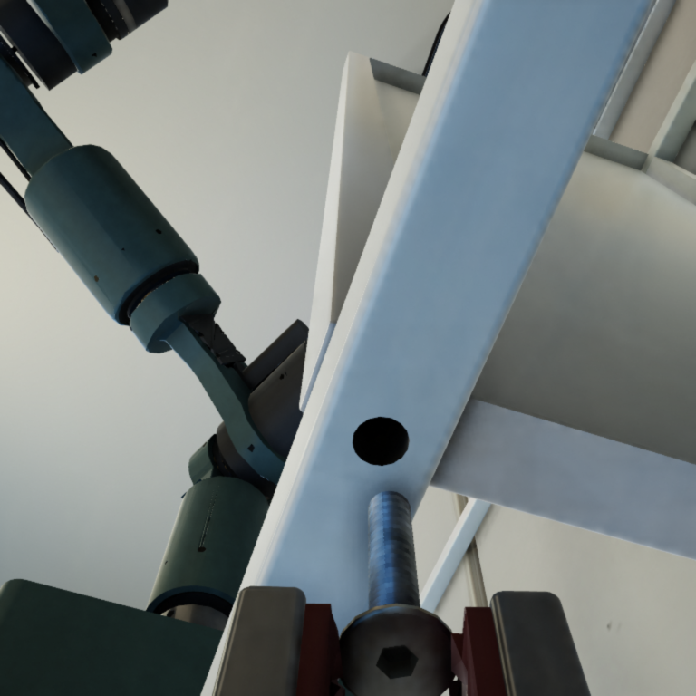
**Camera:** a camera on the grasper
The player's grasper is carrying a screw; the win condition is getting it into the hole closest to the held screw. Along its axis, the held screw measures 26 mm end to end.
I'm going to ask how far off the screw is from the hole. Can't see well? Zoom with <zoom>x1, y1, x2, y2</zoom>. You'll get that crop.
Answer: <zoom>140, 286, 550, 696</zoom>
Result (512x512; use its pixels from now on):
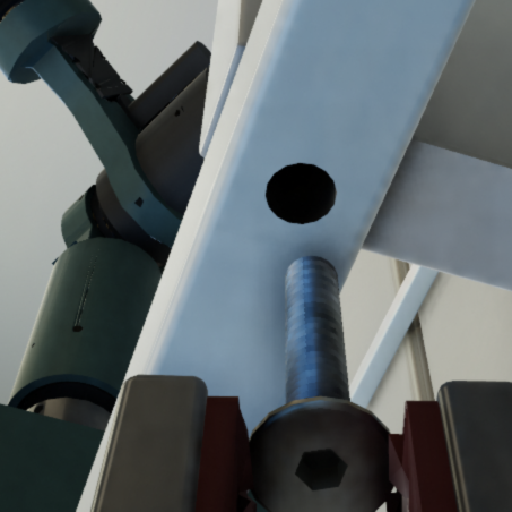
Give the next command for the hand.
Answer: Swing the screw's rear end 7 deg away from the viewer, pivoting on its leading end. Move the screw 7.3 mm toward the viewer. Then push it straight in.
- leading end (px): [311, 276]
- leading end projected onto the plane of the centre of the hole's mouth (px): [310, 261]
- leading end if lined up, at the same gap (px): [301, 207]
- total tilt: 7 deg
